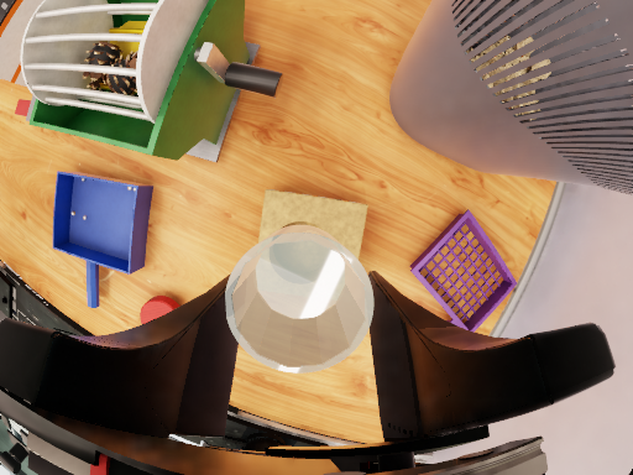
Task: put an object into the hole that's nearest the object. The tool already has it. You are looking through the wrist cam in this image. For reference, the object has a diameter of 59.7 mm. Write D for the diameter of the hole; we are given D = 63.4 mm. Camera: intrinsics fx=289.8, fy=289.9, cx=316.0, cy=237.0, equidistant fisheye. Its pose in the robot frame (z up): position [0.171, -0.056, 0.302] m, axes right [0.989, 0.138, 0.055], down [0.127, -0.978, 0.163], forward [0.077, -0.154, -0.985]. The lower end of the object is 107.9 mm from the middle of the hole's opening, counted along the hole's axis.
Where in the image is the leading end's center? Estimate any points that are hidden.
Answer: [300, 273]
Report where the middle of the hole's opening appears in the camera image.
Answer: [301, 253]
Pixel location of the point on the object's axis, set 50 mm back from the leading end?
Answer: [299, 297]
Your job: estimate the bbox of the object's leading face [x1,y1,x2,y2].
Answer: [252, 225, 348, 318]
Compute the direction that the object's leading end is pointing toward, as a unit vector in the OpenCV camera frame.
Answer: [-0.04, -0.09, 1.00]
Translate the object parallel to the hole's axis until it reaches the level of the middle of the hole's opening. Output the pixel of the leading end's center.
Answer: [300, 242]
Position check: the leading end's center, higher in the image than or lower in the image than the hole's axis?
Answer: higher
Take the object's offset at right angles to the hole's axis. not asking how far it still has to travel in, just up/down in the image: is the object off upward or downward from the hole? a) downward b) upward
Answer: b
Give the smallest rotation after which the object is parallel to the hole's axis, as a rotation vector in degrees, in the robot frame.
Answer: [4, 1, 0]
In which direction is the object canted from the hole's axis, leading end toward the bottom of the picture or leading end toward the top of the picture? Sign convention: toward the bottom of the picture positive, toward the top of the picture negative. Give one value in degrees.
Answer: 4
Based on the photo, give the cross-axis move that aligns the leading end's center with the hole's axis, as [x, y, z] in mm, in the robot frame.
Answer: [2.0, -11.3, 0.0]
